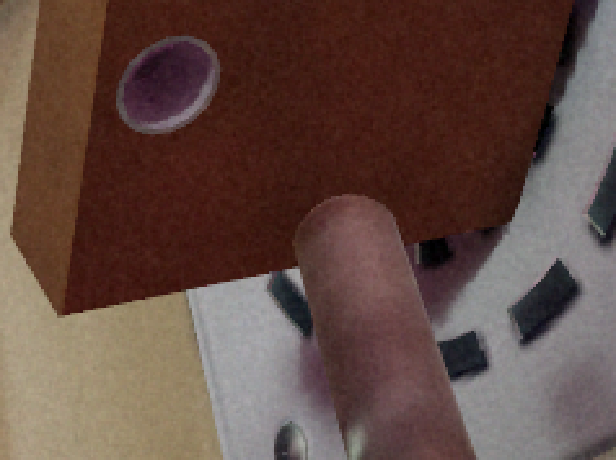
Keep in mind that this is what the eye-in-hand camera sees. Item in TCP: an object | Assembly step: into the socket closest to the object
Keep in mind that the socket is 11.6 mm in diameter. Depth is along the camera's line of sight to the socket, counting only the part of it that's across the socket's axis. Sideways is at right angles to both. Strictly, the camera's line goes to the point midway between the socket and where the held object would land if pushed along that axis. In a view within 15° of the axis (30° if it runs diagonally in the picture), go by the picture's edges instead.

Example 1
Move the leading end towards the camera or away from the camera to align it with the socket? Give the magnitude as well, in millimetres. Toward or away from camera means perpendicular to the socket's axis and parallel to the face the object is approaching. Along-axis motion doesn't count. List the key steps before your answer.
Leading end at [342, 229], socket at [169, 85]
Gap along the axis ≈ 28.9 mm
Pushed straight in, it lands at [221, 93]
Its miss has a component of 40.3 px away from the camera
Scale that way ≈ 6.3 px/mm
Offset = 40.3 / 6.3 = 6.4 mm
Answer: Towards, 6.4 mm
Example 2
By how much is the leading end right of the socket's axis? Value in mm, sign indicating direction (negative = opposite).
4.0
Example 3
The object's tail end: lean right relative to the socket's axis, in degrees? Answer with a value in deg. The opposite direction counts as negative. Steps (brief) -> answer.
Leading end at [342, 229]
20 mm back along its center line: [386, 375]
If it were straight, that would be at [448, 348]
The difference has a component of 64.6 px left
At about 10.67 px/mm, that's 64.6 / 10.67 = 6.1 mm
Its tail end leans asin(6.1 / 20) = 18° that way, so its leading end points right
Answer: -18
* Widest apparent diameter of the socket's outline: 100 px
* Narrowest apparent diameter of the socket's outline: 75 px
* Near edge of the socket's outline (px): [143, 56]
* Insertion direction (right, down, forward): [-0.52, -0.40, 0.76]
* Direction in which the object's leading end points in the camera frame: [-0.21, -0.50, 0.84]
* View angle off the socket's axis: 40°
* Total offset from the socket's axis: 7.6 mm
